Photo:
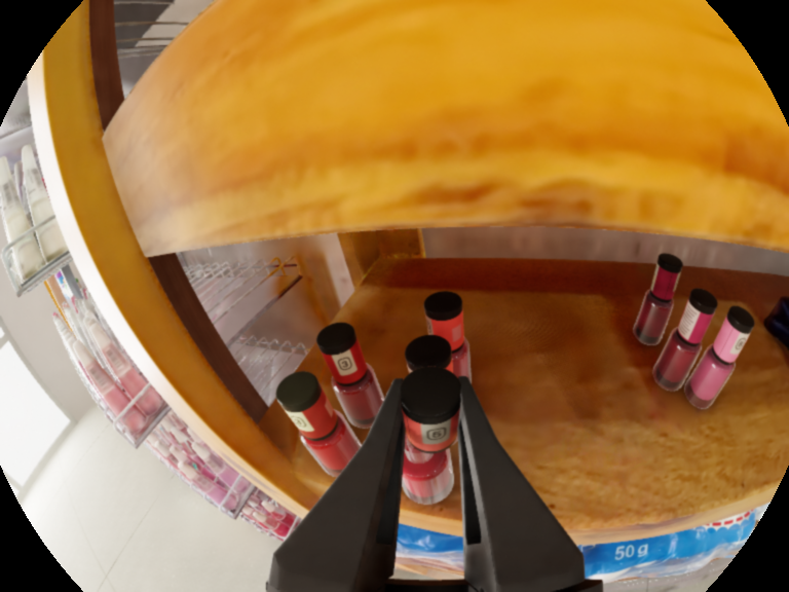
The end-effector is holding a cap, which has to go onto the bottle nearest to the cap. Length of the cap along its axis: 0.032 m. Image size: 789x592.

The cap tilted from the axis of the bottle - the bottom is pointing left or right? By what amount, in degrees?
3 degrees left
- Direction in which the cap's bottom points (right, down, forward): [0.12, 0.80, 0.59]
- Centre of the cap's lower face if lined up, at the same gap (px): [415, 435]
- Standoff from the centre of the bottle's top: 4.1 mm
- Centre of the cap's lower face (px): [432, 430]
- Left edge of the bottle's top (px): [401, 443]
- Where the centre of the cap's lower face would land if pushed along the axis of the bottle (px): [433, 435]
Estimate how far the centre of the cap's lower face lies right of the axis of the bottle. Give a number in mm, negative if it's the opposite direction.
7.4
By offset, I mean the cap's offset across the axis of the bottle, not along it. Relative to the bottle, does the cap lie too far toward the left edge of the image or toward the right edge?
It lies too far toward the right edge.
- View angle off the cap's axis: 27 degrees
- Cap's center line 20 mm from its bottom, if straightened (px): [427, 404]
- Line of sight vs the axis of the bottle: 30 degrees
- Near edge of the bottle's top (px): [419, 453]
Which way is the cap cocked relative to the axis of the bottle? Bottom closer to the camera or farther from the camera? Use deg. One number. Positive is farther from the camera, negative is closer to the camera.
4
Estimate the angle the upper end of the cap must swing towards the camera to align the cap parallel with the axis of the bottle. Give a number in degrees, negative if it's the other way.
-4
